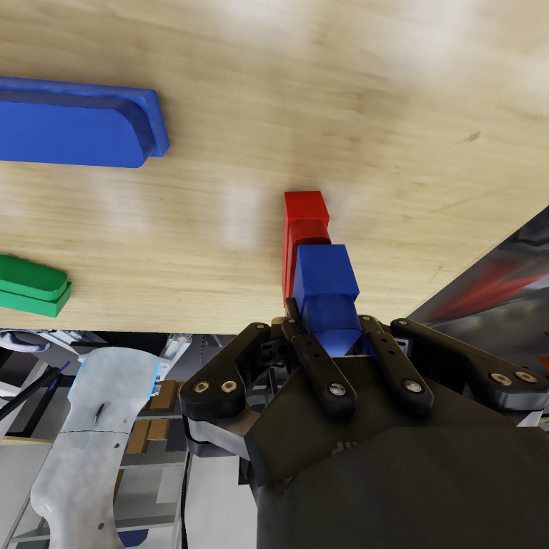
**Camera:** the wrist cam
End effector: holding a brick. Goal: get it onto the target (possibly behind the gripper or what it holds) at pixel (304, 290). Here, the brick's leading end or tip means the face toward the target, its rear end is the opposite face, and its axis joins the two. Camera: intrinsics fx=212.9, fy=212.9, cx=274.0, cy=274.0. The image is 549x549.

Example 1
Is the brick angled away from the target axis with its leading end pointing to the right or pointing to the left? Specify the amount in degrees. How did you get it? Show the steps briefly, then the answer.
Leading end at [309, 295]
30 mm back along its center line: [314, 326]
If it were straight, that would be at [315, 325]
The difference has a component of 1.2 px to the left
At about 1.25 px/mm, that's 1.2 / 1.25 = 1.0 mm
Its rear end leans asin(1.0 / 30) = 2° that way, so its leading end points to the right
Final answer: Right, 2°

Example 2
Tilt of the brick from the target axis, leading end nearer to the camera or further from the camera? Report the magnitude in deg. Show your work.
If it were straight, the brick would be seen about 56° from end-on
It's seen about 59° from end-on
Its rear end leans 59 - 56 = 3° further from the camera, so its leading end points nearer to the camera
Final answer: Nearer, 3°

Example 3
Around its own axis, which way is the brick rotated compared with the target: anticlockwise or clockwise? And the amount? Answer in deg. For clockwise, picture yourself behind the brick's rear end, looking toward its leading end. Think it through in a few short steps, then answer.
Across its leading end, its midline runs from [292, 295] to [327, 294]
Matched to the target, that would run from [292, 295] to [327, 294]
So it's rolled about 0°
Final answer: 0°

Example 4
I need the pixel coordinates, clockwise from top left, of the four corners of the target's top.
[292, 237], [334, 236], [311, 322], [286, 323]

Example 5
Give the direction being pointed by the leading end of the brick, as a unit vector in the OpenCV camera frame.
[-0.02, -0.79, 0.61]

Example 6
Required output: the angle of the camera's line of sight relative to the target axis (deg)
55°

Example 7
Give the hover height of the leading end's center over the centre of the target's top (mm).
3.7 mm

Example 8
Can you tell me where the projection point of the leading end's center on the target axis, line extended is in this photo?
[304, 294]

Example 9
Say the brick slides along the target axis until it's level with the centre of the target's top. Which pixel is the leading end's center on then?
[309, 291]

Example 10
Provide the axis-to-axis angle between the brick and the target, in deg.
3°
